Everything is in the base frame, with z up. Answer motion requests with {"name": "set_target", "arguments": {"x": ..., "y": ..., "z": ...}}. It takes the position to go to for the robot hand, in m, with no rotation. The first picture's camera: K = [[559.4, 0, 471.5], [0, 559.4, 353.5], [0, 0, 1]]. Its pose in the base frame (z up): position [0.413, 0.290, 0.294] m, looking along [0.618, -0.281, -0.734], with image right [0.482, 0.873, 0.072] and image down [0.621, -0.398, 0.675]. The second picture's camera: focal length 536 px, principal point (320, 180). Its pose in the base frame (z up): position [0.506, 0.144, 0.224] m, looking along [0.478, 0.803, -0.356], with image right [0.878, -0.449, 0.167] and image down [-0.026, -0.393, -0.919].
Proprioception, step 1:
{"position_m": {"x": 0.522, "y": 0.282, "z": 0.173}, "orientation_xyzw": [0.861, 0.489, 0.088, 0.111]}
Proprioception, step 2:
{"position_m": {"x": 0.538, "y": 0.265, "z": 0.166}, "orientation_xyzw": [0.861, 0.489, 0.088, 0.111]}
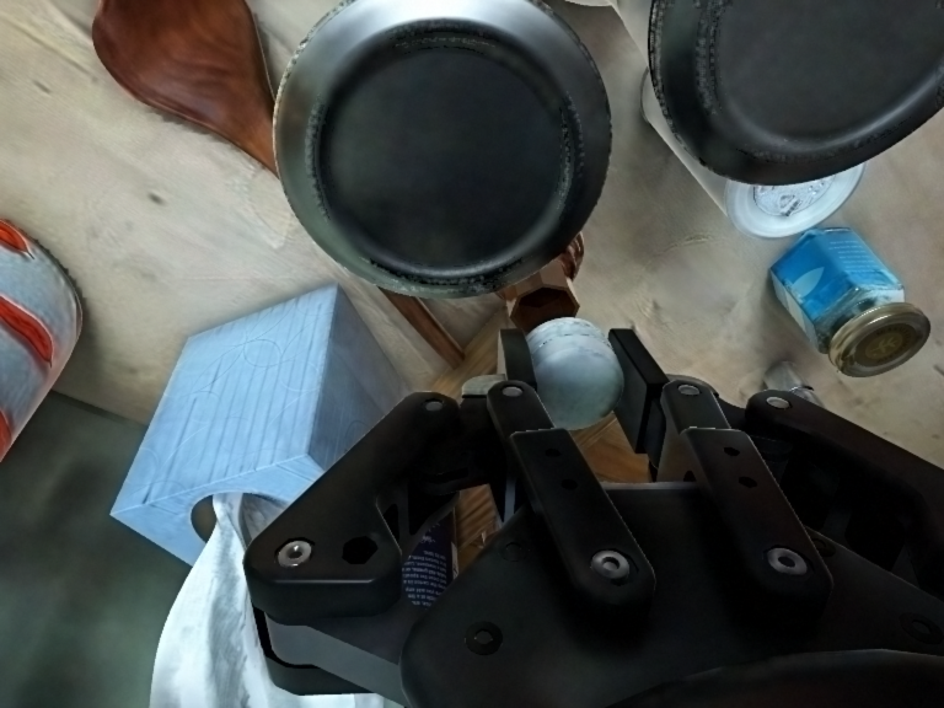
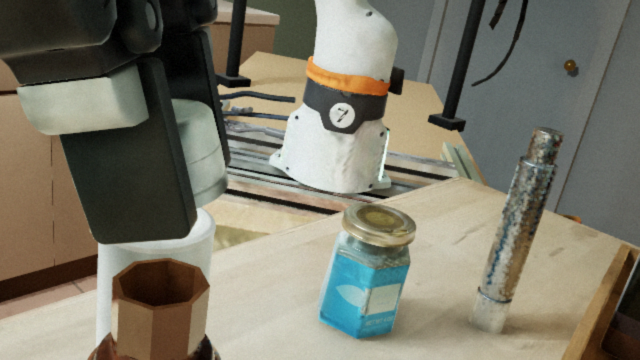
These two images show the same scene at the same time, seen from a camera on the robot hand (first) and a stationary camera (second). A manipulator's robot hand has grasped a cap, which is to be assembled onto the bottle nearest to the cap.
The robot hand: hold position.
{"name": "set_target", "arguments": {"x": 0.538, "y": 0.265, "z": 0.166}}
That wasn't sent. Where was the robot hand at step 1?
{"x": 0.522, "y": 0.282, "z": 0.173}
